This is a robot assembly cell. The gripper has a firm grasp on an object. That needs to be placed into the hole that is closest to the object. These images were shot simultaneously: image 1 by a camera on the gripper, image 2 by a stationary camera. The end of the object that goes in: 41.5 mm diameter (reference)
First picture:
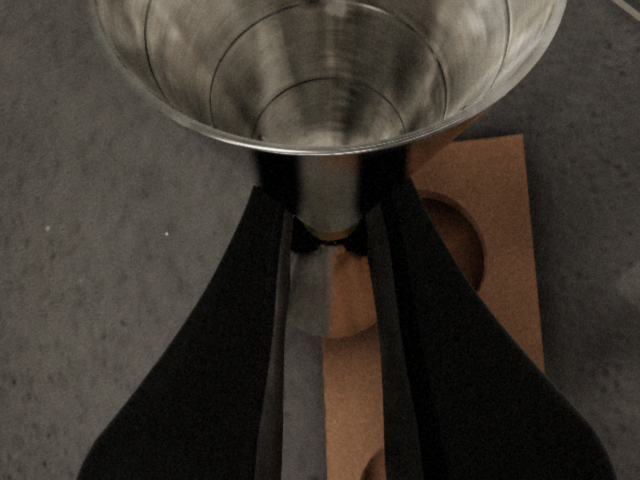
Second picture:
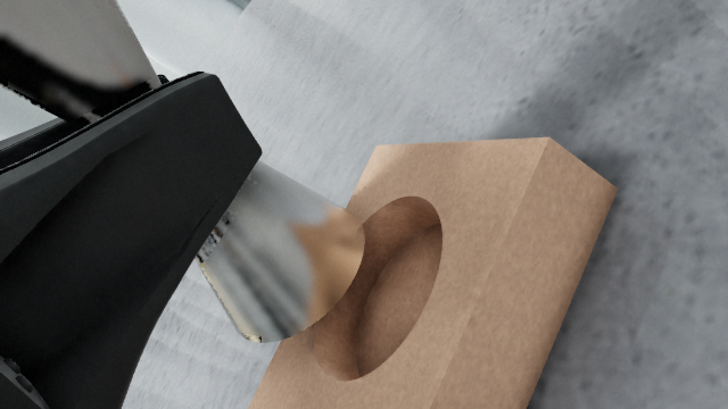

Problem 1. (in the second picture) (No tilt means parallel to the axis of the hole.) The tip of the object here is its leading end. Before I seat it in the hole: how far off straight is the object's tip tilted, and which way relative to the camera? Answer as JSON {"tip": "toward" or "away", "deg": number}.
{"tip": "away", "deg": 13}
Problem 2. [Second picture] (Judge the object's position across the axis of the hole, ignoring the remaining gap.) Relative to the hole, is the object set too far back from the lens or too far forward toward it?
Too far back from the lens, 25.2 mm.
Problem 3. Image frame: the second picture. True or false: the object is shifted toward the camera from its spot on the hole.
False
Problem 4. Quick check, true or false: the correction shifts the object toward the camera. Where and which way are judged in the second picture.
True
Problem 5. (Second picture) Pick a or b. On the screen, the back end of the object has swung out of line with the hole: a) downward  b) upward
b
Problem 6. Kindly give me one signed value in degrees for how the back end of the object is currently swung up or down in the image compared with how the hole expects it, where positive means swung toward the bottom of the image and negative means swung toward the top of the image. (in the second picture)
-14°
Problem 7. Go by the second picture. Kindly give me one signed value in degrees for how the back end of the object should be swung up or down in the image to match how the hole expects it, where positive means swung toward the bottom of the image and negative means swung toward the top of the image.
+14°
